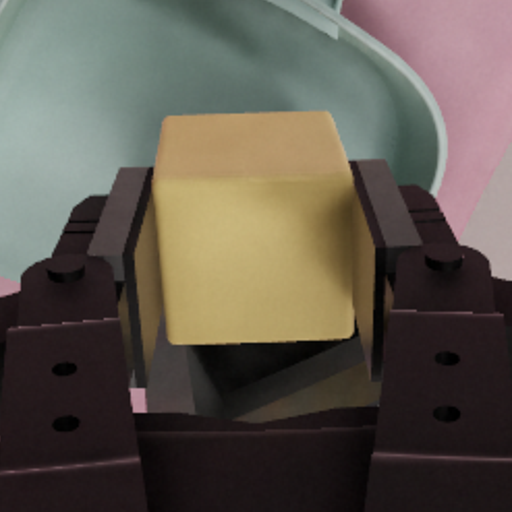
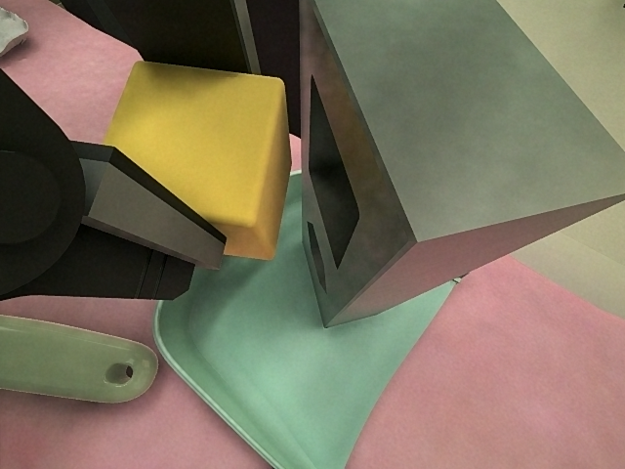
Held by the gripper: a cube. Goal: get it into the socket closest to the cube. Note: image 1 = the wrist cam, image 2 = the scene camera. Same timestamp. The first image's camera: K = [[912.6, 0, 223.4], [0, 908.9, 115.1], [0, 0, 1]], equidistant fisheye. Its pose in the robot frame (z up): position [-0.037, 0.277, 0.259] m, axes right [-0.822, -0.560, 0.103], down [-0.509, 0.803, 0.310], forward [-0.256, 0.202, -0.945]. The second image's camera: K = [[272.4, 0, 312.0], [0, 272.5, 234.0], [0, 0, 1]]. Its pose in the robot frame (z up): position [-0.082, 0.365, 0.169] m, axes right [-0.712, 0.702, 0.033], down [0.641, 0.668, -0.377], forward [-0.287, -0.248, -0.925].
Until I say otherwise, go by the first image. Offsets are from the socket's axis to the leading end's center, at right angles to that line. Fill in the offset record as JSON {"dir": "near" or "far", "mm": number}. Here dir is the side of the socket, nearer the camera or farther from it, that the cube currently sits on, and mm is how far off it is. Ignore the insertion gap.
{"dir": "near", "mm": 1.2}
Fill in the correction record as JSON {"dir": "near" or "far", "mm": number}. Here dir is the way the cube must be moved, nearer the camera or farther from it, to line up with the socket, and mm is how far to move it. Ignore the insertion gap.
{"dir": "far", "mm": 1.2}
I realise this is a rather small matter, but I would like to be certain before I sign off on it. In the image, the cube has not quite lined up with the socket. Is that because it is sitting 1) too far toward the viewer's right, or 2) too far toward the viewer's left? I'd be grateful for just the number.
1
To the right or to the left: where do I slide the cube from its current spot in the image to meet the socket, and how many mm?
To the left, 2.1 mm
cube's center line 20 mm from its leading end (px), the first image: [254, 201]
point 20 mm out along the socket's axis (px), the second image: [245, 201]
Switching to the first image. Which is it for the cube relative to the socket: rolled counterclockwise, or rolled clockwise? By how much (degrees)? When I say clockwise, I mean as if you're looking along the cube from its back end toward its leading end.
7° clockwise
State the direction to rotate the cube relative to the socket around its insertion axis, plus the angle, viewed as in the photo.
counterclockwise, 7°
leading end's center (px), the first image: [257, 298]
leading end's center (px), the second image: [279, 184]
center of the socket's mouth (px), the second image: [326, 185]
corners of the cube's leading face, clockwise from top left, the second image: [286, 75], [293, 163], [274, 261], [252, 225]
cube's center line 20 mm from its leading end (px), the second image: [198, 173]
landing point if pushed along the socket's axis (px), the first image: [281, 342]
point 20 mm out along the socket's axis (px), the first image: [226, 264]
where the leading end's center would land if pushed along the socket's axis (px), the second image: [324, 176]
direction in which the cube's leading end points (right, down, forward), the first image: [0.05, 0.95, 0.32]
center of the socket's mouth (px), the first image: [270, 344]
